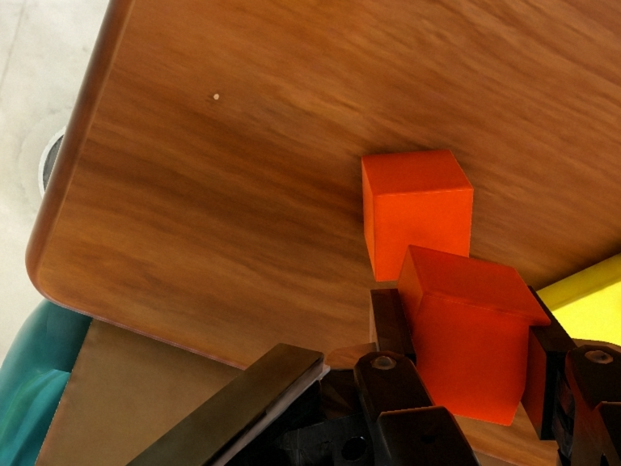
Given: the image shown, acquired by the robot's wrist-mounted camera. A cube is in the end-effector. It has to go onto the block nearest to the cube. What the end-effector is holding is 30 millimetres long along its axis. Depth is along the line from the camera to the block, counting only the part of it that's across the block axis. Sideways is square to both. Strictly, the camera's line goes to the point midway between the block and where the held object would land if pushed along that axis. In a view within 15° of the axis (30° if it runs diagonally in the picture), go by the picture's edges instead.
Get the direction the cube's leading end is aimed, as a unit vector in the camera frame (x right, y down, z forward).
[0.03, -0.34, 0.94]
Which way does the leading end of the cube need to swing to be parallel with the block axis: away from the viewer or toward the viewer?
toward
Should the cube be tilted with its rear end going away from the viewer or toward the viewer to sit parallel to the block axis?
away
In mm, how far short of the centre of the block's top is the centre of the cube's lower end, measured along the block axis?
23 mm
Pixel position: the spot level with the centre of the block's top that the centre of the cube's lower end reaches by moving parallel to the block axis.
(429, 259)
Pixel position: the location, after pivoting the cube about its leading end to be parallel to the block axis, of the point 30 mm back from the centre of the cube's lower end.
(475, 379)
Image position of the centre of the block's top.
(422, 236)
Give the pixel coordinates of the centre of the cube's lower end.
(446, 303)
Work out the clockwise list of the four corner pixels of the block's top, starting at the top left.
(372, 195), (474, 187), (469, 275), (374, 283)
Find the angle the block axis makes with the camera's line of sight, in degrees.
32°
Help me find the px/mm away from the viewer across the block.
2.9
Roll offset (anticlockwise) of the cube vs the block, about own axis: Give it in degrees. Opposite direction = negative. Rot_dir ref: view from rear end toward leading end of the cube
-17
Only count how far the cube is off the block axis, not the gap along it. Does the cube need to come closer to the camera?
Yes.
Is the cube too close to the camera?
No.
